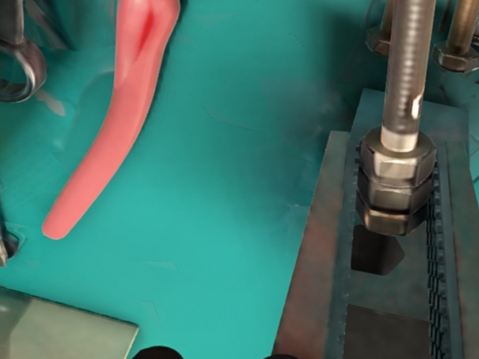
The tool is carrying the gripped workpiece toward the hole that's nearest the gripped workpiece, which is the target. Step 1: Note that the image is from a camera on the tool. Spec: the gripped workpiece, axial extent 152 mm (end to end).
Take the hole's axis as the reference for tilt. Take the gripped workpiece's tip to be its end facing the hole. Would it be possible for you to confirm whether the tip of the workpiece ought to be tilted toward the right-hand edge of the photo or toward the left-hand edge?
It ought to be tilted toward the left-hand edge.
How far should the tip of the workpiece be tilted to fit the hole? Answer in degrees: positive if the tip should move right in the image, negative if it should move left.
-6°
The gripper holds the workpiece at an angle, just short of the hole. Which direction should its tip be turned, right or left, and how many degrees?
Left, 6 degrees
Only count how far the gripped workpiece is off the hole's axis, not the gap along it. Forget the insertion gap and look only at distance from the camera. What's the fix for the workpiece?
Move it away from the camera.
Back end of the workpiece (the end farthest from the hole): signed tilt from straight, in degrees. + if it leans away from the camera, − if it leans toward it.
3°
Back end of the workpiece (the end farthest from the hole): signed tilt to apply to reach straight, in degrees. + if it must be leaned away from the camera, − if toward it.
-3°
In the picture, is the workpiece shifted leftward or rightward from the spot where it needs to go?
It's shifted rightward.
